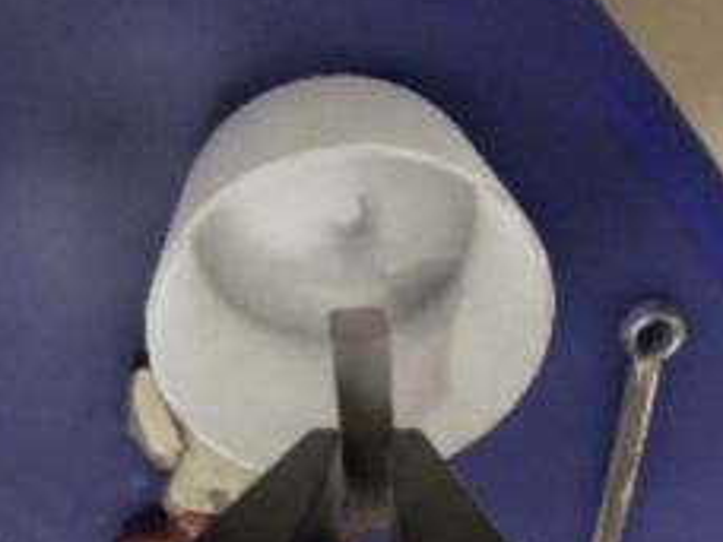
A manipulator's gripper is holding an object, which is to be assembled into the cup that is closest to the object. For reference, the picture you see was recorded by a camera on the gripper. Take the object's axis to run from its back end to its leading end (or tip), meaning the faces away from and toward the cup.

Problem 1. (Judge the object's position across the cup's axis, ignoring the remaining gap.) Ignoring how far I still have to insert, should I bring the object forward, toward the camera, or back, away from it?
I should bring it back.
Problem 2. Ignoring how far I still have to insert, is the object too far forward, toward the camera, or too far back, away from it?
It's too far forward.
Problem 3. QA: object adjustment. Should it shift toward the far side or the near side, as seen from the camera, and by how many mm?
Far side, 5 mm
